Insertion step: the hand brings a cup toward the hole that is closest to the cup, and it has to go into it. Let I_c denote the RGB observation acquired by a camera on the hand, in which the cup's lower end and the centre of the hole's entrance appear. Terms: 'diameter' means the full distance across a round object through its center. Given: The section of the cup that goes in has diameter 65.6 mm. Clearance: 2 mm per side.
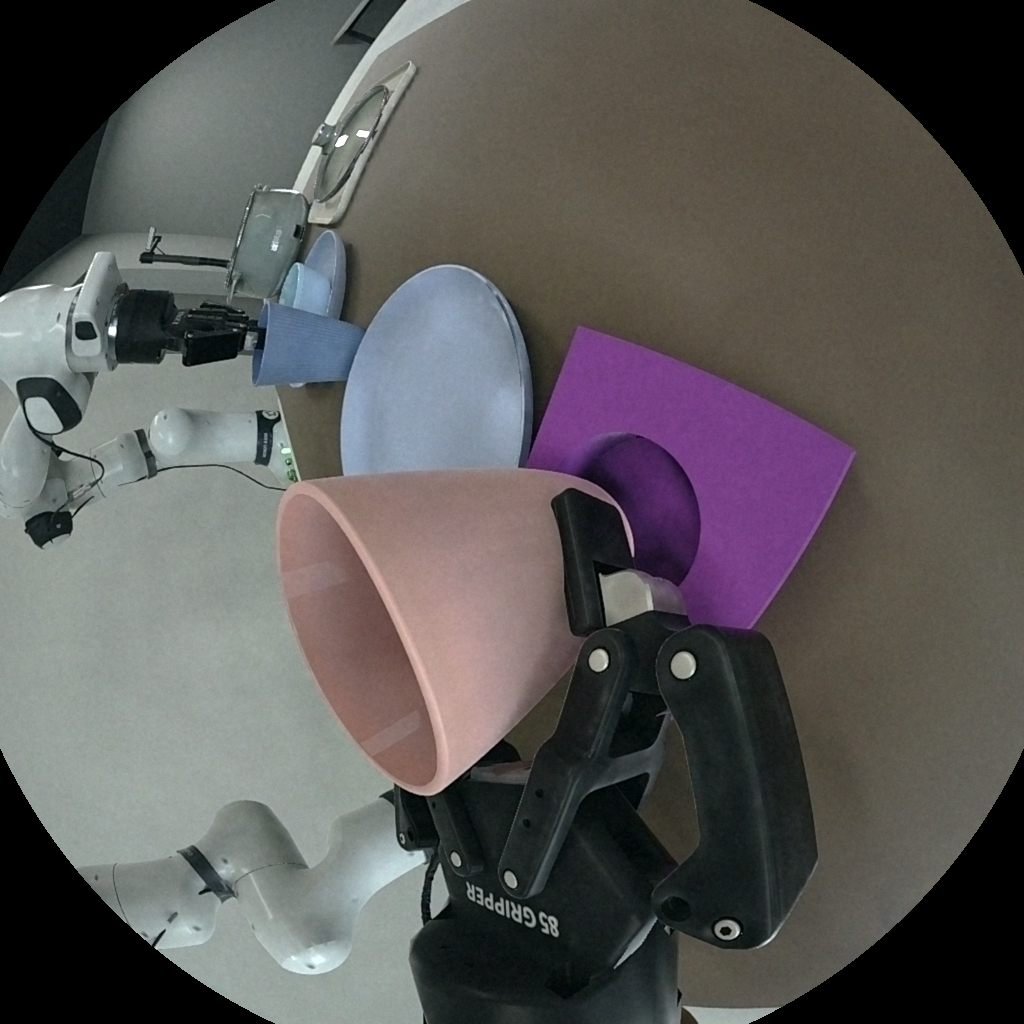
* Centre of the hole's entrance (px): (614, 523)
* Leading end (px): (573, 542)
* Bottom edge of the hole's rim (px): (633, 610)
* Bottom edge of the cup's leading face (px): (592, 604)
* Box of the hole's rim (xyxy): [544, 432, 700, 609]
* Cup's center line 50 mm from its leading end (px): (487, 584)
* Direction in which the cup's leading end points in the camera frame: [0.65, -0.19, 0.74]
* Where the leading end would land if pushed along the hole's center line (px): (579, 541)
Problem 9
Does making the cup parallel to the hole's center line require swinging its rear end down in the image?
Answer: No
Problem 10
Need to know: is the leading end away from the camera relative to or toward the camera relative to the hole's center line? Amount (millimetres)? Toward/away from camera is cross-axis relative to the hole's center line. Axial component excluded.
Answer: Away, 18 mm
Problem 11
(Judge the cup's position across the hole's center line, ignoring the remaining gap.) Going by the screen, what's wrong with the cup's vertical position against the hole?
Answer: It's low
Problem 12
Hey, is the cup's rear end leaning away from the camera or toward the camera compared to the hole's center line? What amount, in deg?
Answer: Toward, 1°
